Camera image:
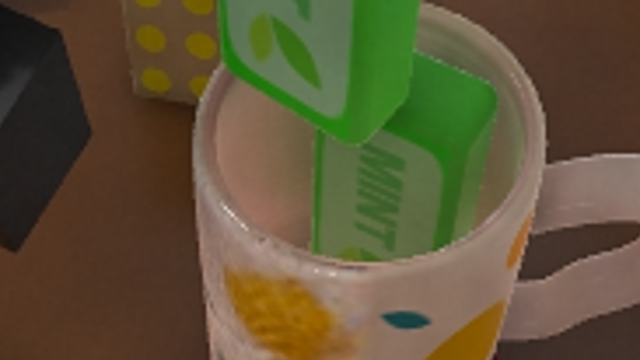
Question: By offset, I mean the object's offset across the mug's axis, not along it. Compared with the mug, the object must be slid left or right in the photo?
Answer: Right
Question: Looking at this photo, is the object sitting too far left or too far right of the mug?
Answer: It's sitting too far left.
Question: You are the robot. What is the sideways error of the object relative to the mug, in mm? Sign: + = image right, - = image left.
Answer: -15.5 mm
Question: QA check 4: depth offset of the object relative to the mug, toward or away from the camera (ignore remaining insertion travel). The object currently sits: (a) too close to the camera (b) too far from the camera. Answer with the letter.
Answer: b
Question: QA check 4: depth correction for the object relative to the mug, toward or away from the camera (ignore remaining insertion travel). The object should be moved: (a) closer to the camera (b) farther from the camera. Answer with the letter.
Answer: a
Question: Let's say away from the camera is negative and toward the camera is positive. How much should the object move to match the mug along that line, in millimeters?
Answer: +7.2 mm
